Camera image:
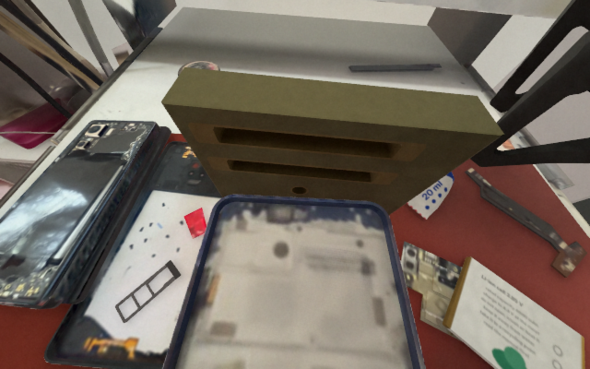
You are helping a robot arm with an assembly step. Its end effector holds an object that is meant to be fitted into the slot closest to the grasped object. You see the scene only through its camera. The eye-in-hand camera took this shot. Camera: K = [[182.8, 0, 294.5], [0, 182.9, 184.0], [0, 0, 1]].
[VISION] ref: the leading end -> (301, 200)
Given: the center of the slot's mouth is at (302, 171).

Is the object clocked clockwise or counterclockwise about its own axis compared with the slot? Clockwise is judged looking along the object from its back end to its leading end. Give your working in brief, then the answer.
Across its leading end, its midline runs from (227, 196) to (375, 204)
Matched to the slot, that would run from (226, 194) to (373, 205)
So it's rolled about 3° counterclockwise
=> Counterclockwise
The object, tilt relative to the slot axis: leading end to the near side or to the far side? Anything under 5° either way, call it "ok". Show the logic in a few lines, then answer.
Leading end at (301, 200)
50 mm back along its center line: (296, 338)
If it were straight, that would be at (293, 337)
The difference has a component of 0.8 px to the near side
At about 0.68 px/mm, that's 0.8 / 0.68 = 1.2 mm
Its back end leans asin(1.2 / 50) = 1° that way, so its leading end points to the far side
=> ok
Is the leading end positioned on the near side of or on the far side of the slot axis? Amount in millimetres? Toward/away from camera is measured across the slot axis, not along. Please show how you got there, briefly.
Leading end at (301, 200), slot at (302, 171)
Gap along the axis ≈ 17.7 mm
Pushed straight in, it lands at (302, 168)
Its miss has a component of 2.5 px to the near side
Scale that way ≈ 1.1 px/mm
Offset = 2.5 / 1.1 = 2.3 mm
=> 2.3 mm to the near side
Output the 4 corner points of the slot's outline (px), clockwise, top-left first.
(225, 159), (379, 173), (372, 182), (230, 169)
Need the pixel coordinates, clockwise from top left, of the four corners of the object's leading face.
(225, 191), (378, 200), (371, 207), (230, 200)
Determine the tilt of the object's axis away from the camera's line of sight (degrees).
63
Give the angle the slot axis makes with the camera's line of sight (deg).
56
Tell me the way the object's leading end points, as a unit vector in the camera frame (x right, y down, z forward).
[0.05, -0.85, 0.53]
